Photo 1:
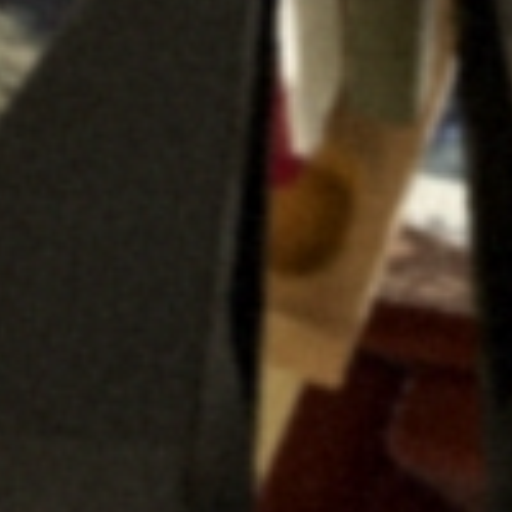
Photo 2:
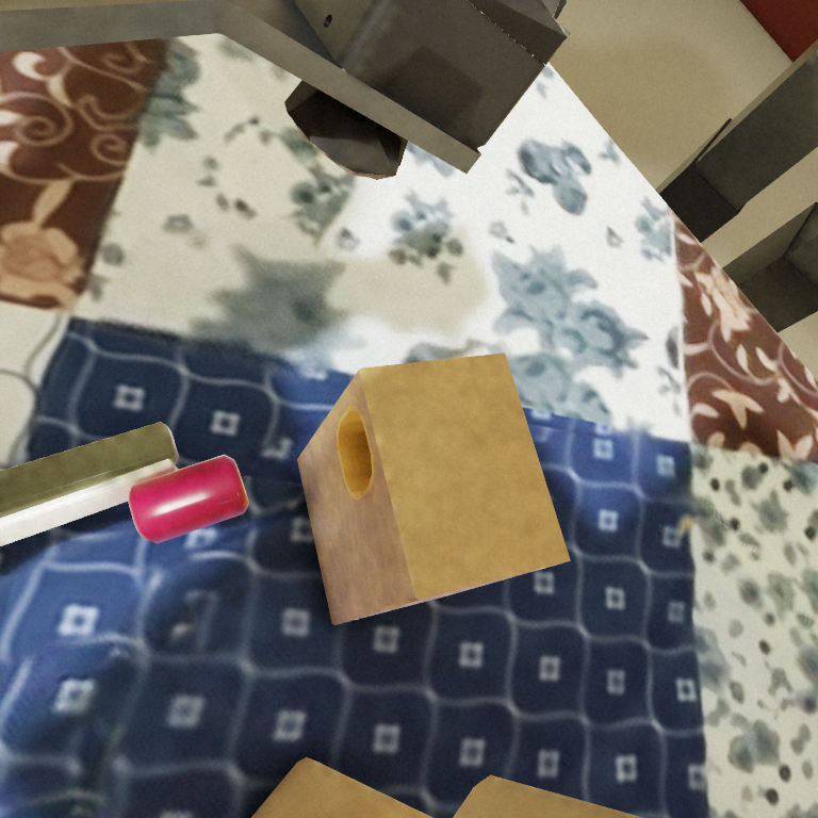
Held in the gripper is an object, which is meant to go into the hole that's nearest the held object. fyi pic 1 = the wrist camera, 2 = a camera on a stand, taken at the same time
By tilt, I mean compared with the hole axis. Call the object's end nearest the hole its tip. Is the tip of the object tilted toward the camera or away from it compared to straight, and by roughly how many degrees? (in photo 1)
Toward the camera, 14°

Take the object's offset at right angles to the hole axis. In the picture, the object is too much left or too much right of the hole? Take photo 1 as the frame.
Too much left

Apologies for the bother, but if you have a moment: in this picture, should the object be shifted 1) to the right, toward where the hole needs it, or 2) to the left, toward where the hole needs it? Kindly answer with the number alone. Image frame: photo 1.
1
